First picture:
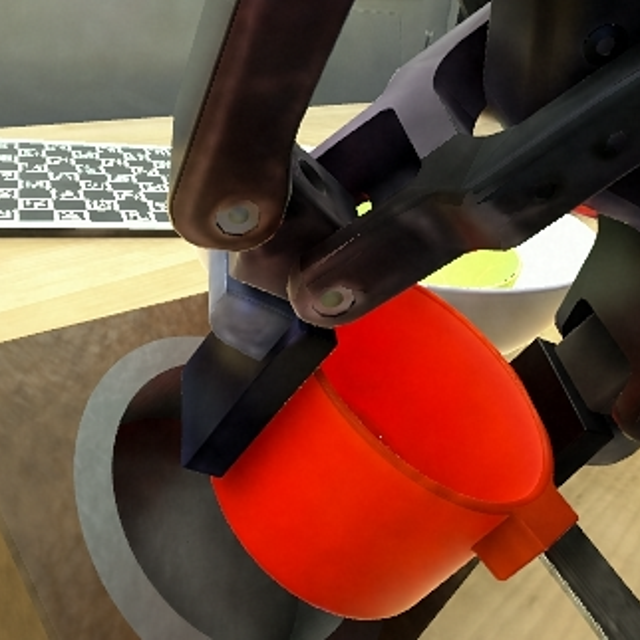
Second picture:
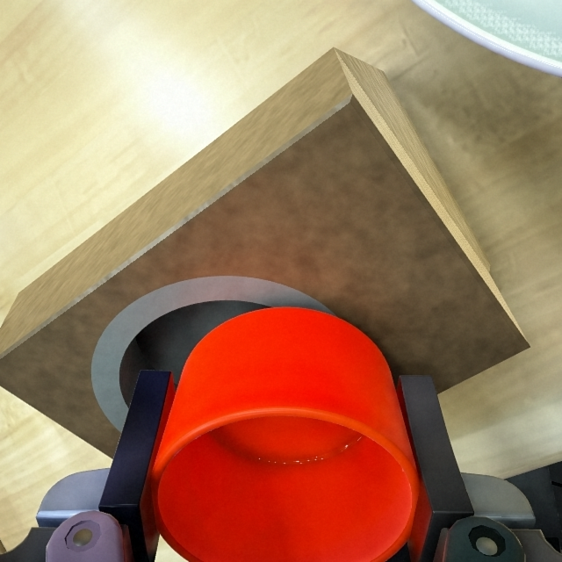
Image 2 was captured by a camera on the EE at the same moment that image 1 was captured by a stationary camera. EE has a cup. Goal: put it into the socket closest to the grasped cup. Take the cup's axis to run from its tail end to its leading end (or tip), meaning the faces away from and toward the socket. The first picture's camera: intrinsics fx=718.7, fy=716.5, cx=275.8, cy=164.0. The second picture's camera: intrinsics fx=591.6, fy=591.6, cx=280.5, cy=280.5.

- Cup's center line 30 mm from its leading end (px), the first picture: (408, 387)
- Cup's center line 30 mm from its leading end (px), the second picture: (284, 488)
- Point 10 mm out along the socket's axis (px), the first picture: (276, 461)
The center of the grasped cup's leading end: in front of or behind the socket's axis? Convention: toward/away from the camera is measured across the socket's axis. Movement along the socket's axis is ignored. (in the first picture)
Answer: Behind
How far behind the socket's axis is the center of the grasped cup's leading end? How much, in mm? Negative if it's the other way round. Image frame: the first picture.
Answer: 12.0
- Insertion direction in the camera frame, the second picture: [-0.04, -0.58, 0.81]
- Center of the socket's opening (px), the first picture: (246, 488)
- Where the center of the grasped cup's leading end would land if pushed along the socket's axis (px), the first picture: (307, 495)
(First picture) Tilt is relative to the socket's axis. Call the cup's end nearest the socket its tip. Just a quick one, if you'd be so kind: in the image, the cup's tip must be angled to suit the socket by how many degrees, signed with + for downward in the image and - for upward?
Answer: -5°
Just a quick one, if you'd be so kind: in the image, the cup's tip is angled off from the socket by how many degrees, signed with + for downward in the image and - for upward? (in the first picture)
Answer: +5°
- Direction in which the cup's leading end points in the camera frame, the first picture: [-0.50, 0.76, 0.41]
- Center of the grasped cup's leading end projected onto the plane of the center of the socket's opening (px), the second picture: (285, 377)
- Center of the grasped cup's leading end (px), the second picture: (286, 387)
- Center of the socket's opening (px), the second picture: (228, 385)
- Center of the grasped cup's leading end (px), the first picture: (318, 485)
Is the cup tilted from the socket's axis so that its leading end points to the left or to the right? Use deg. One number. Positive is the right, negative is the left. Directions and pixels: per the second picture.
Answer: 3
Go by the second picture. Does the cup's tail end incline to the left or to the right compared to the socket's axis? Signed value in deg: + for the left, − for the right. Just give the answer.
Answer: 3
